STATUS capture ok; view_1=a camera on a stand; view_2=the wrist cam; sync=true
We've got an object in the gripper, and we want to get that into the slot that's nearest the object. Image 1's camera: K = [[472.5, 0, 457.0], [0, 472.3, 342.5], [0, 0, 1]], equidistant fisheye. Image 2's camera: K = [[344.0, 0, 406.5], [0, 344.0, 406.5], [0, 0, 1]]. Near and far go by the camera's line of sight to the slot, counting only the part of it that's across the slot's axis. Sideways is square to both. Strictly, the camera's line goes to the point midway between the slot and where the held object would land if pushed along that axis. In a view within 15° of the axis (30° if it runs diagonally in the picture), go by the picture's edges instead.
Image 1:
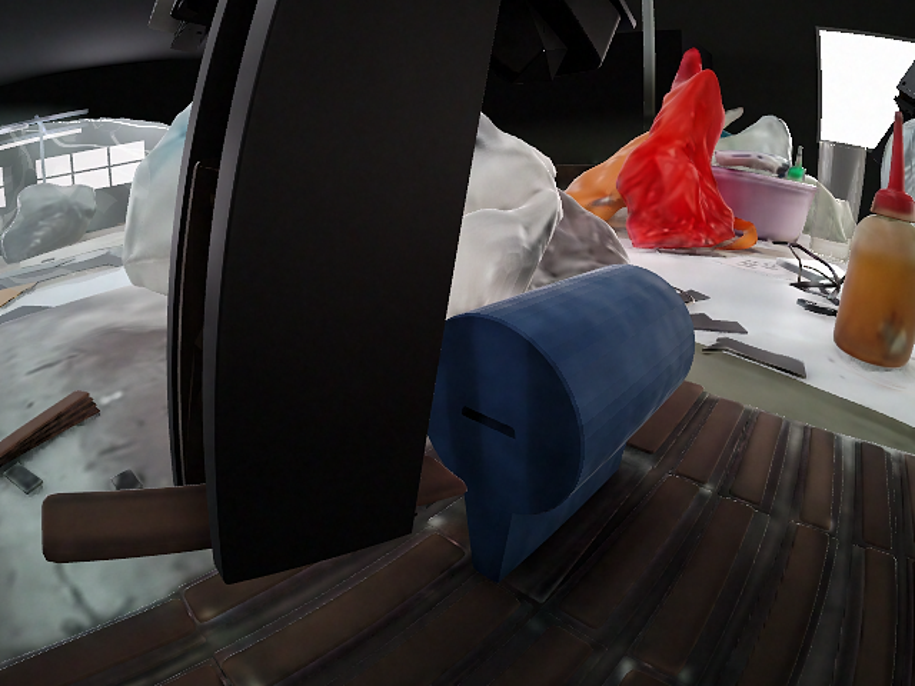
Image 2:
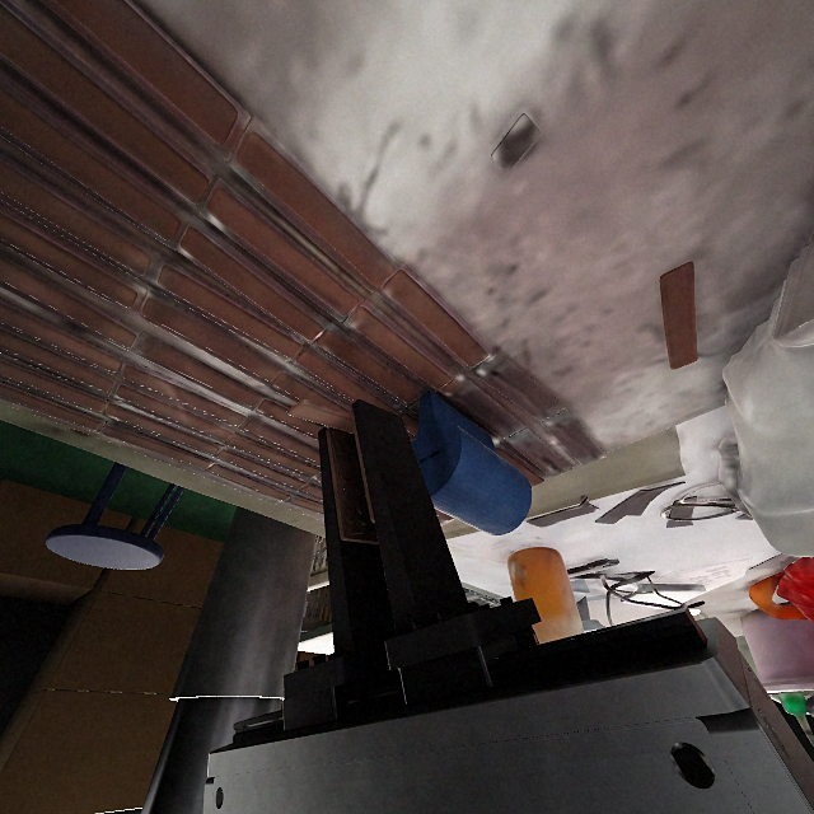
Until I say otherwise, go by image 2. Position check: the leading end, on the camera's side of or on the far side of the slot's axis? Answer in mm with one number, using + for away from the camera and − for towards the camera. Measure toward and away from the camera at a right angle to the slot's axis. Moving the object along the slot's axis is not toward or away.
4
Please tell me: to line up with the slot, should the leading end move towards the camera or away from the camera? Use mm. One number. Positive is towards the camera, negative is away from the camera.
4
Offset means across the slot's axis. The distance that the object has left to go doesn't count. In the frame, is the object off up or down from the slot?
up
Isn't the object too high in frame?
Yes
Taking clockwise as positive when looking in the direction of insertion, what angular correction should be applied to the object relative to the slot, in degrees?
-5.3°
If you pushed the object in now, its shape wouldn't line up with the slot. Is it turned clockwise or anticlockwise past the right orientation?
It's turned clockwise past it.
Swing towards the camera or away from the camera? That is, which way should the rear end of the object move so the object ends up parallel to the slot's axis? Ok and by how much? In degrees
15.2° away
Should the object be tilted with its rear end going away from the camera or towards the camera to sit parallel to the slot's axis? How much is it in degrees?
15.2° away
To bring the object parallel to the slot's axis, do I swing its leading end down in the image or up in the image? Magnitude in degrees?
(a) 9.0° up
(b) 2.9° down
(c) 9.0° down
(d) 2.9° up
c
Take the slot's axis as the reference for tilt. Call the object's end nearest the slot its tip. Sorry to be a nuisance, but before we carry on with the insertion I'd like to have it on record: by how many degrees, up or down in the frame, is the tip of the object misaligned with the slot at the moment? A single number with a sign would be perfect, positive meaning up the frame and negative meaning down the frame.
+9.0°
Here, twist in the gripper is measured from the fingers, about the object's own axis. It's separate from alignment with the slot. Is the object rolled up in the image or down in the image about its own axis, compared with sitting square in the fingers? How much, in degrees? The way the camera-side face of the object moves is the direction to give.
9.2° down
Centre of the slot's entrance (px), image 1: (487, 421)
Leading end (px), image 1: (448, 470)
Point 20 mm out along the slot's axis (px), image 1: (408, 466)
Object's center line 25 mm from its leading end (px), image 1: (323, 494)
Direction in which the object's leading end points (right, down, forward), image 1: [0.71, 0.03, 0.70]
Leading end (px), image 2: (408, 441)
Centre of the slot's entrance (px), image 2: (428, 457)
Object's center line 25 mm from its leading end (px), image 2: (372, 430)
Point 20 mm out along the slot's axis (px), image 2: (399, 440)
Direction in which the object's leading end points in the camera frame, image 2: [0.63, 0.27, 0.73]
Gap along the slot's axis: 12 mm
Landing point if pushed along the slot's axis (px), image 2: (425, 452)
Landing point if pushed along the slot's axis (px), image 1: (493, 442)
